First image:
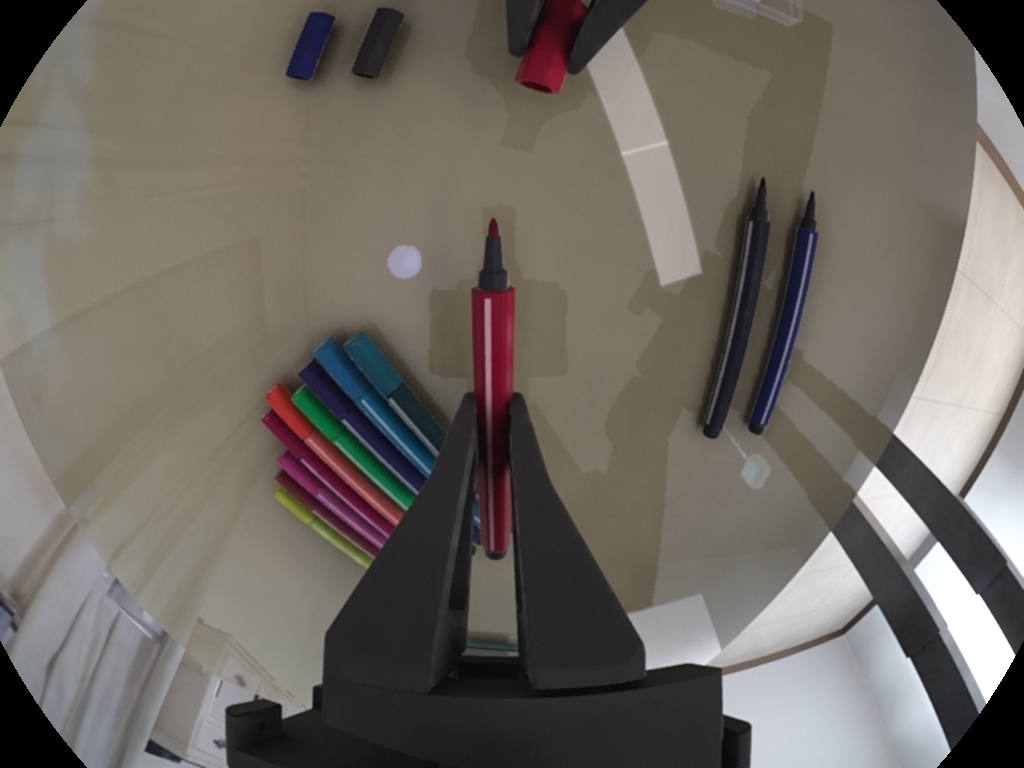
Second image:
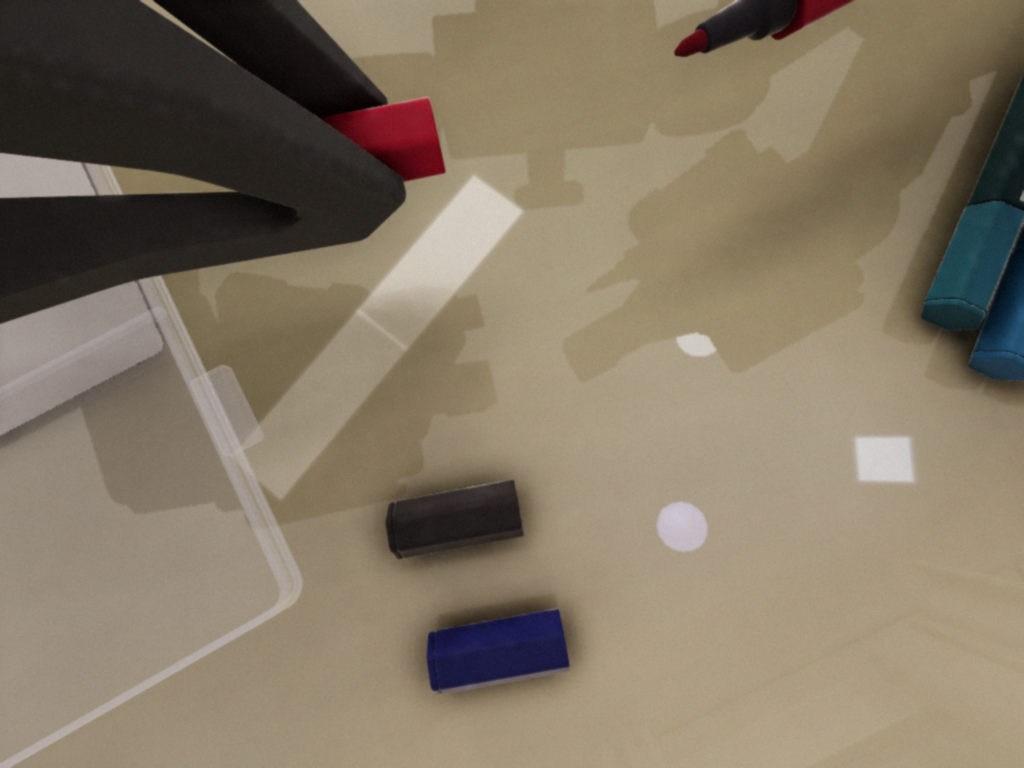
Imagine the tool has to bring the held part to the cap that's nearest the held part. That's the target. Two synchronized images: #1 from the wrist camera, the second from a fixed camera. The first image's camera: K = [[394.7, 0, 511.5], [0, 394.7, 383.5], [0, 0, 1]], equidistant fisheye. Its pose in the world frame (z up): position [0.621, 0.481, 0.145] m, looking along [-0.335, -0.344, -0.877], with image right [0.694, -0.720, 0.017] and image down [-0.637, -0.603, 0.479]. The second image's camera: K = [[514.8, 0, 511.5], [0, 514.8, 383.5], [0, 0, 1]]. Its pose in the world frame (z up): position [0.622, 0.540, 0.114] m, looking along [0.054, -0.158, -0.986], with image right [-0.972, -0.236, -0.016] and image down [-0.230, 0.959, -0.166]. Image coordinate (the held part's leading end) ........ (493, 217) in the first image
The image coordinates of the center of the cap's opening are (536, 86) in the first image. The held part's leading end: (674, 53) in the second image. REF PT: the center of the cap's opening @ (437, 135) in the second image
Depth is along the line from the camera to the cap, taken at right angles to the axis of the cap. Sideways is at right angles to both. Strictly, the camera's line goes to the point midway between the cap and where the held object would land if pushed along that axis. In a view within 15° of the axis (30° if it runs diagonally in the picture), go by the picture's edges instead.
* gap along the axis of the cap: 35.3 mm
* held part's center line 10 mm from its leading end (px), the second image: (733, 22)
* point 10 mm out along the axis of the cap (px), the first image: (524, 122)

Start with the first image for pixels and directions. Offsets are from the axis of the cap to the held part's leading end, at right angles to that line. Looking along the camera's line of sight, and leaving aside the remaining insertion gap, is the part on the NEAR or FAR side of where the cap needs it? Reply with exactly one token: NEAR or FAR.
NEAR

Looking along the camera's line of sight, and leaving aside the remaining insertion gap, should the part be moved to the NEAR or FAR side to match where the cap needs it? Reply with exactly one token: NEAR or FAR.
FAR

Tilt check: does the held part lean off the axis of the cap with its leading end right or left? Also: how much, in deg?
left, 16 deg

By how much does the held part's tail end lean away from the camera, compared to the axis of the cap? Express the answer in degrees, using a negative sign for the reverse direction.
-2
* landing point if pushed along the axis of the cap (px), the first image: (539, 80)
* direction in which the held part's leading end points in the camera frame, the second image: [-0.87, 0.49, -0.07]
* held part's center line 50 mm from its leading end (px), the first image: (493, 400)
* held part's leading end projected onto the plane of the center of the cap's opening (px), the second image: (430, 101)
